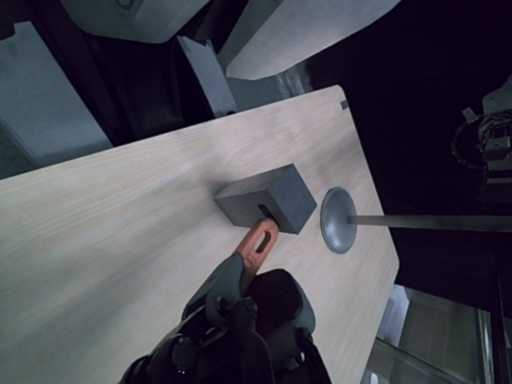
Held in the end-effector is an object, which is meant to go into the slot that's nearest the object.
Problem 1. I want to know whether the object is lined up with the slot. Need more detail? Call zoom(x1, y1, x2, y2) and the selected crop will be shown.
zoom(210, 180, 310, 280)
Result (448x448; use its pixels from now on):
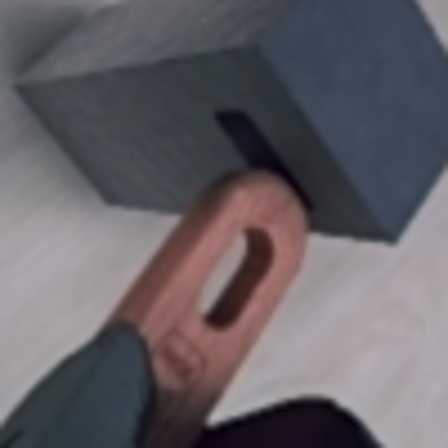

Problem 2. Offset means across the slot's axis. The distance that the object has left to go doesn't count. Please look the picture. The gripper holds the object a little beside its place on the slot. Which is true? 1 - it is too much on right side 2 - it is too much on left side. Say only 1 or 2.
1

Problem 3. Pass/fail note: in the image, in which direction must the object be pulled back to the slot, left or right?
Left

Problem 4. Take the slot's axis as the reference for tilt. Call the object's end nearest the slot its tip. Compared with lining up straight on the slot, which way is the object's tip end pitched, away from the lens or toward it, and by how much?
Toward the lens, 3.7°

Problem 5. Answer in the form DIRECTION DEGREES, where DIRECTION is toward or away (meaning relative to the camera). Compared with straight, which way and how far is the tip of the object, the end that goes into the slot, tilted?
toward 3.7

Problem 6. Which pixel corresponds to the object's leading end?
(280, 186)

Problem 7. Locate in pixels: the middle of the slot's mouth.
(263, 161)

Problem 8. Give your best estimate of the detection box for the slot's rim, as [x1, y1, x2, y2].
[214, 109, 314, 211]

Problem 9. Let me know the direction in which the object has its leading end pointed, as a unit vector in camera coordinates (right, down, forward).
[0.57, -0.69, 0.46]

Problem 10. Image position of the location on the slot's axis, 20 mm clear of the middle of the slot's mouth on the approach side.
(202, 235)

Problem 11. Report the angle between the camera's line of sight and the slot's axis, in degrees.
63.0°

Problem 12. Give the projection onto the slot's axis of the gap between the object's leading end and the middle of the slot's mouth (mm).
1.9 mm

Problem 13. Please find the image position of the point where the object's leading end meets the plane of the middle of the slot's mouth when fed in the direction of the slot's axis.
(285, 180)

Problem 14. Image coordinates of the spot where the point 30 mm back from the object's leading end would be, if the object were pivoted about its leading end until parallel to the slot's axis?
(186, 305)

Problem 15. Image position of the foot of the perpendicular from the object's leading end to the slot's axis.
(257, 168)

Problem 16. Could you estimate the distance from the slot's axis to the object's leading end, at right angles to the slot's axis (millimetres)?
5.7 mm
